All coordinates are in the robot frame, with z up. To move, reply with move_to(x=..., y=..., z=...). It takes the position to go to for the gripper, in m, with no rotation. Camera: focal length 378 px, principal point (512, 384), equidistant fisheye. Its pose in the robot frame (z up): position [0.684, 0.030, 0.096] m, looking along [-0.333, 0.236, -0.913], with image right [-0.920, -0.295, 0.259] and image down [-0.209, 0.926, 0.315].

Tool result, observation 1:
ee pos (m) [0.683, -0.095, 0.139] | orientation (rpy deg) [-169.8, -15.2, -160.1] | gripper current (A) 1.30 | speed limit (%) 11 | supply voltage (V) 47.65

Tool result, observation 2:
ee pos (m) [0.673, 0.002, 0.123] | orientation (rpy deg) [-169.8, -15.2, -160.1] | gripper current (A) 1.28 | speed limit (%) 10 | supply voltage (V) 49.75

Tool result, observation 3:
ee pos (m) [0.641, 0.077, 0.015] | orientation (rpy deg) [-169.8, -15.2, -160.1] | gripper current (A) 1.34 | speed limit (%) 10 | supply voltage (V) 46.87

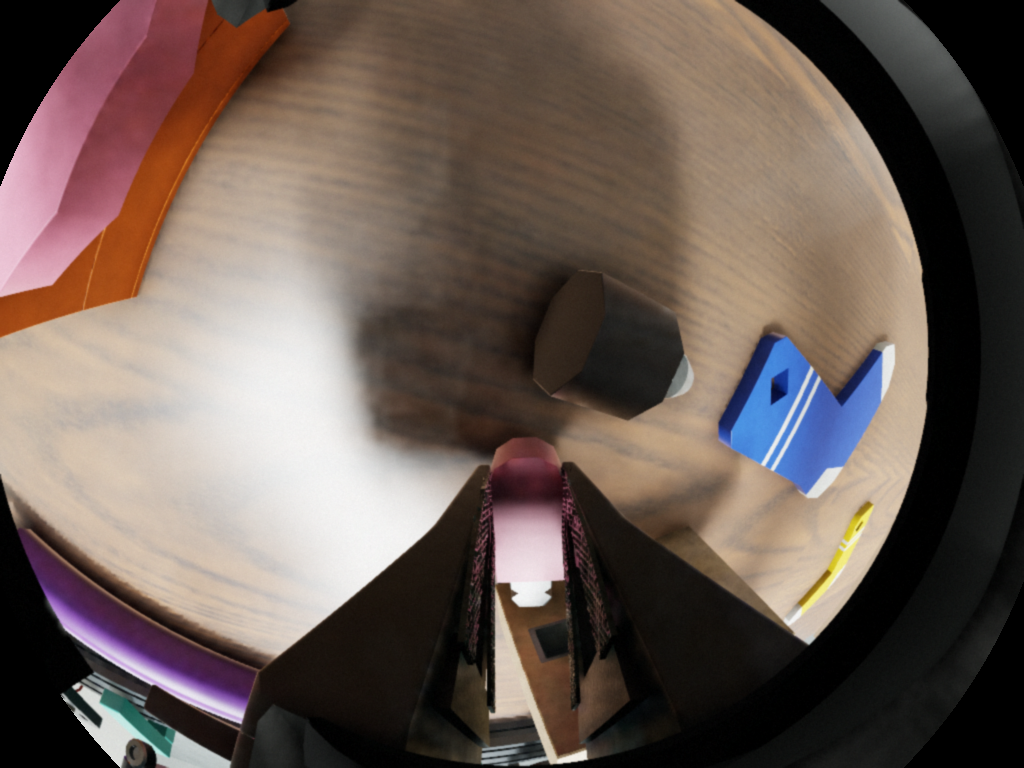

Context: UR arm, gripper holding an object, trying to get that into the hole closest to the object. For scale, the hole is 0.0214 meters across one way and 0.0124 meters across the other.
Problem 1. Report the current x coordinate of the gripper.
0.641

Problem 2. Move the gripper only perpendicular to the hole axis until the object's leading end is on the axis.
move_to(x=0.632, y=0.073, z=0.027)

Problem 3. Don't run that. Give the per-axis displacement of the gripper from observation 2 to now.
[-0.032, 0.075, -0.108]

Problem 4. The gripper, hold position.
move_to(x=0.641, y=0.077, z=0.015)
